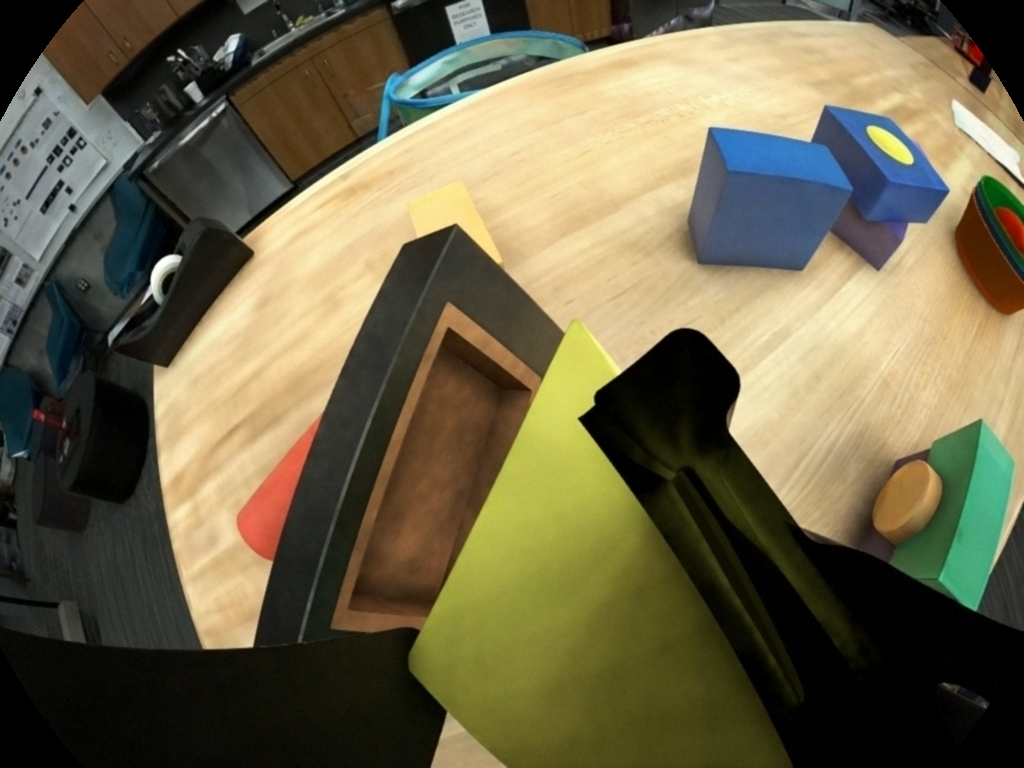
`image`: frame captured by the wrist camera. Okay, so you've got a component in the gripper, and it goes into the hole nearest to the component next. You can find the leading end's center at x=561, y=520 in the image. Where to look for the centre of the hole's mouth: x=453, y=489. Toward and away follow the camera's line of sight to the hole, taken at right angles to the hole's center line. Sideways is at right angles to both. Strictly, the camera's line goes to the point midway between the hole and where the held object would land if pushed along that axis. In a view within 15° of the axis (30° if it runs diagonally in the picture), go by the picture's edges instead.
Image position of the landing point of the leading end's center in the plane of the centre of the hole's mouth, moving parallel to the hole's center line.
x=444, y=485

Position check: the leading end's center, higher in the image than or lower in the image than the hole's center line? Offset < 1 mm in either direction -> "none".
none

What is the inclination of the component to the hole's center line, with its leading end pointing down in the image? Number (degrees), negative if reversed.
1

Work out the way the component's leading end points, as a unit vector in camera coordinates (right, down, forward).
[-0.65, 0.06, 0.76]

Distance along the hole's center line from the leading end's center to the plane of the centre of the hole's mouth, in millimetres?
36.1 mm

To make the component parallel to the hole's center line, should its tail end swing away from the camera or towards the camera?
Away

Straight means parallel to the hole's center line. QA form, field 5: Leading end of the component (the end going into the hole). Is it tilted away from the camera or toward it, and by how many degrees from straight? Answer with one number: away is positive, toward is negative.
10°

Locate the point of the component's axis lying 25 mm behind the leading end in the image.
x=673, y=543

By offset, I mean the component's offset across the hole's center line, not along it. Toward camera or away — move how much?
3.6 mm away from the camera.

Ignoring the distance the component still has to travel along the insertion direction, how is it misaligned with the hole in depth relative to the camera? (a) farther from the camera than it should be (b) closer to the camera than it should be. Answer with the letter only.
b

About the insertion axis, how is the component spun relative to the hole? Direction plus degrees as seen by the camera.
CW 11°

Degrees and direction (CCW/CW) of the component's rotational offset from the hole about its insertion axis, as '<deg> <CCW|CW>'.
11 CW

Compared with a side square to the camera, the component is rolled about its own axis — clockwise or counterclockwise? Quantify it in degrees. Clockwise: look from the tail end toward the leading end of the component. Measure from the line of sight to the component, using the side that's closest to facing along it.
13° clockwise

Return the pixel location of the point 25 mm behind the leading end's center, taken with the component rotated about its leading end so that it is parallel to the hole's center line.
x=680, y=547

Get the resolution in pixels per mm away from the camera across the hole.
2.7

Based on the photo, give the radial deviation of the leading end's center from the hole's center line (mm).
3.6
